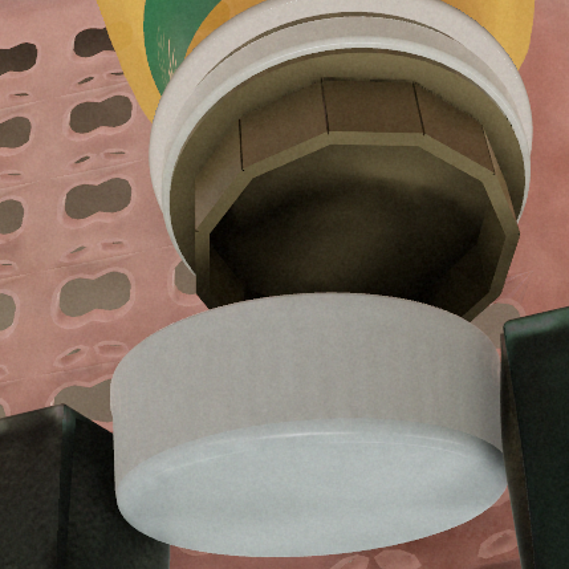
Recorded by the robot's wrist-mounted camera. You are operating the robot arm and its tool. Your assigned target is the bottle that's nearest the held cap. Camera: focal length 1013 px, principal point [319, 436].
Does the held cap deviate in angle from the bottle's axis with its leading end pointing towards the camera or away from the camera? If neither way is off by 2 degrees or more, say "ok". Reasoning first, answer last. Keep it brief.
If it were straight, the held cap would be seen about 51° from end-on
It's seen about 66° from end-on
Its tail end leans 66 - 51 = 15° away from the camera, so its leading end points towards the camera
So: towards
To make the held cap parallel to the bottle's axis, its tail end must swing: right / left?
right
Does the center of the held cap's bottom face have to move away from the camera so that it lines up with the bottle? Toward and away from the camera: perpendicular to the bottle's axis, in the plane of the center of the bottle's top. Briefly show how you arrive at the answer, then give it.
Leading end at [306, 387], bottle at [355, 264]
Gap along the axis ≈ 10.1 mm
Pushed straight on, it lands at [299, 314]
Its miss has a component of 42.8 px away from the camera
Scale that way ≈ 6.72 px/mm
Offset = 42.8 / 6.72 = 6.4 mm
So: no
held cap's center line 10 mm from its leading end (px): [313, 480]
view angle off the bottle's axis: 45 degrees
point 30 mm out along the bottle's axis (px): [391, 515]
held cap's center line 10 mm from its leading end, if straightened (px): [313, 468]
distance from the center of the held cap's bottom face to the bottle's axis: 9.0 mm
